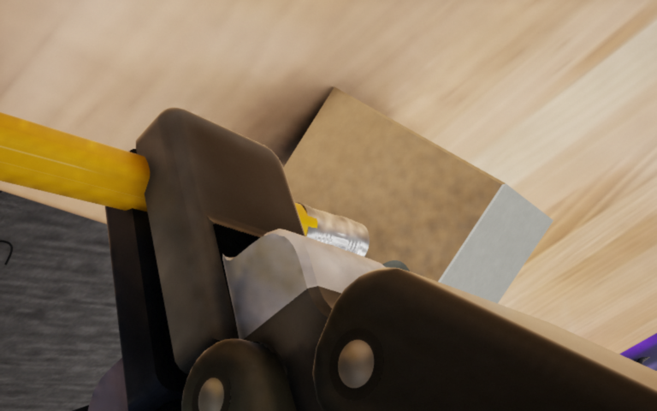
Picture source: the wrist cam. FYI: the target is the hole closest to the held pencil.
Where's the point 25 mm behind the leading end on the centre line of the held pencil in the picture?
(248, 215)

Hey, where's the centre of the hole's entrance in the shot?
(390, 282)

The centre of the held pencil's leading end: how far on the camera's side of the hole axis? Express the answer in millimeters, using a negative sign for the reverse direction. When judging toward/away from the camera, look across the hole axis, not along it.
+15.6

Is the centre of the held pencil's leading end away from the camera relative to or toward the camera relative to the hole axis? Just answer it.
toward

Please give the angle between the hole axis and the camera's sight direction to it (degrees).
38

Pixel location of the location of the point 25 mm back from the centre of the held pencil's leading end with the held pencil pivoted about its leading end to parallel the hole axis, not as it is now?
(255, 195)

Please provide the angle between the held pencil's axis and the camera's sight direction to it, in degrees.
41

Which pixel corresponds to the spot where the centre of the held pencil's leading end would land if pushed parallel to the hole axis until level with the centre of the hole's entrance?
(452, 292)
